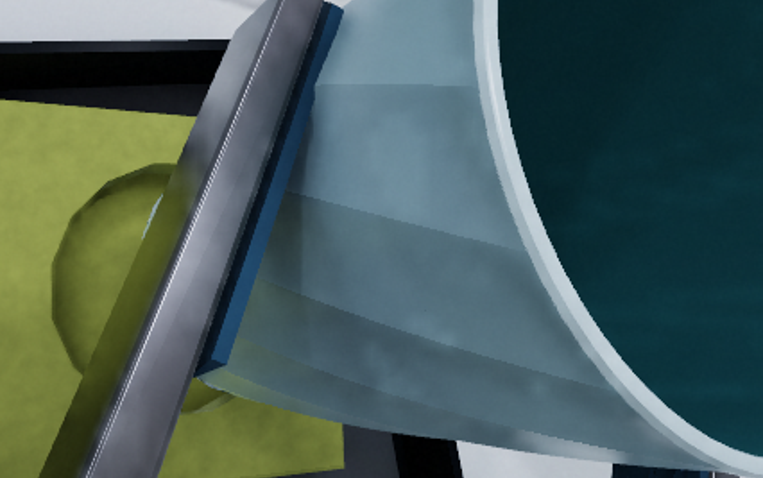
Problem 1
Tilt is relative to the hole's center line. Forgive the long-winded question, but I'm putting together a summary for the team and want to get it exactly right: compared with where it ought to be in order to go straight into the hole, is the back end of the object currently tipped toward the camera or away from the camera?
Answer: Away
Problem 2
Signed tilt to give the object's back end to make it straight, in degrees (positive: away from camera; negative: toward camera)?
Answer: -6°
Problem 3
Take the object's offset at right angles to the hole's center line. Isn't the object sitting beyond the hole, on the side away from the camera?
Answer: Yes
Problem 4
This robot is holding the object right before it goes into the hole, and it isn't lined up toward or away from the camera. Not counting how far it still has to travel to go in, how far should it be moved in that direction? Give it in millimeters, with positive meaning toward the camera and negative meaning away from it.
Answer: +10 mm
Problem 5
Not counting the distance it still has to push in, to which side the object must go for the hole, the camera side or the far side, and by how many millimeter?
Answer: To the camera side, 10 mm.
